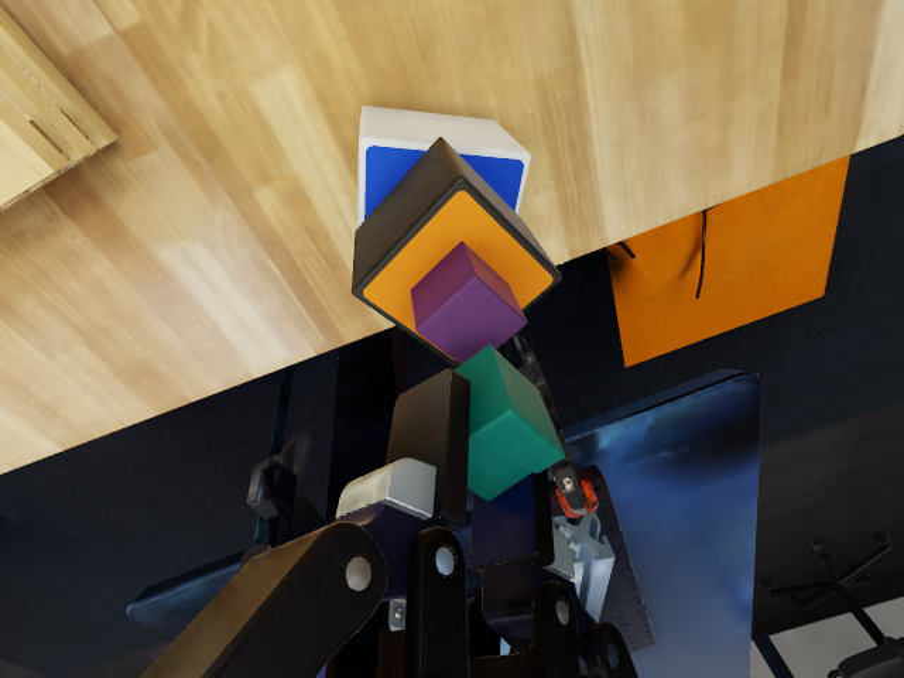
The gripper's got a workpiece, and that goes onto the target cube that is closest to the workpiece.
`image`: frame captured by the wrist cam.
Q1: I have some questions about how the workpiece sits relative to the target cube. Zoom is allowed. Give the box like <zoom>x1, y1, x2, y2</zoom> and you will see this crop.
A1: <zoom>330, 160, 670, 500</zoom>
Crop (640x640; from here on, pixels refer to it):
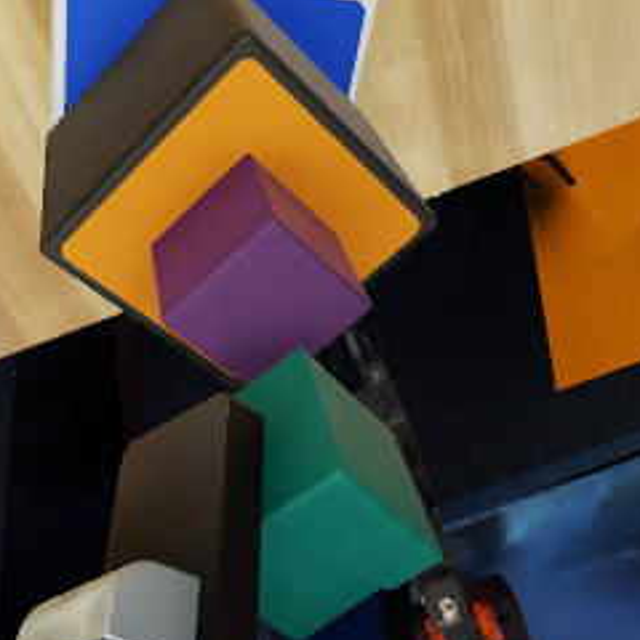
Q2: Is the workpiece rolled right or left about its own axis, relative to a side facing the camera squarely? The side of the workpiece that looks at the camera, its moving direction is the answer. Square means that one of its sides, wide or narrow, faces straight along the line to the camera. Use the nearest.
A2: left
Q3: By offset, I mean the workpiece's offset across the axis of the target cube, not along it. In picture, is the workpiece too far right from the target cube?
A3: No
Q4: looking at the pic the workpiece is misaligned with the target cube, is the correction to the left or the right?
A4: to the right
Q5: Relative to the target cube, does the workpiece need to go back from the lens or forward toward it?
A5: Forward toward the lens, 11 mm.
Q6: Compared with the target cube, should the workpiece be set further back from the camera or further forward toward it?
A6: Further forward
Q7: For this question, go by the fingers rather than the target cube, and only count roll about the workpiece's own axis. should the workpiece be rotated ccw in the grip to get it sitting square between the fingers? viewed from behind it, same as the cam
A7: yes
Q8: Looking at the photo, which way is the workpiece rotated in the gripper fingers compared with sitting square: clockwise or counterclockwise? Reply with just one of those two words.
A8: clockwise
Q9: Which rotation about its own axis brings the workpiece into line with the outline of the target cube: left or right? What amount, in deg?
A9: 4.1 deg left
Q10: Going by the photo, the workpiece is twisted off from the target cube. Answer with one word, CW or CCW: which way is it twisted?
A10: CW
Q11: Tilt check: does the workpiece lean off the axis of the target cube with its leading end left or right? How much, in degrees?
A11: 0.9 deg right
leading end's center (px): (283, 435)
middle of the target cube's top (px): (268, 315)
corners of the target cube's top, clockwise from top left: (157, 323), (274, 217), (376, 308), (263, 400)
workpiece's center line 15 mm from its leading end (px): (303, 508)
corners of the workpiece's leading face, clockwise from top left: (168, 438), (300, 343), (394, 432), (269, 513)
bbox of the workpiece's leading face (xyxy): [168, 343, 394, 513]
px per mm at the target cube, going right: 6.2
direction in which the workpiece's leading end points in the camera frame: [-0.13, -0.60, 0.79]
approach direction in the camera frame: [-0.14, -0.58, 0.80]
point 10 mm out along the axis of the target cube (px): (280, 352)
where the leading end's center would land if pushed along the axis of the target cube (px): (265, 370)
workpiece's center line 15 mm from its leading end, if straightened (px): (304, 507)
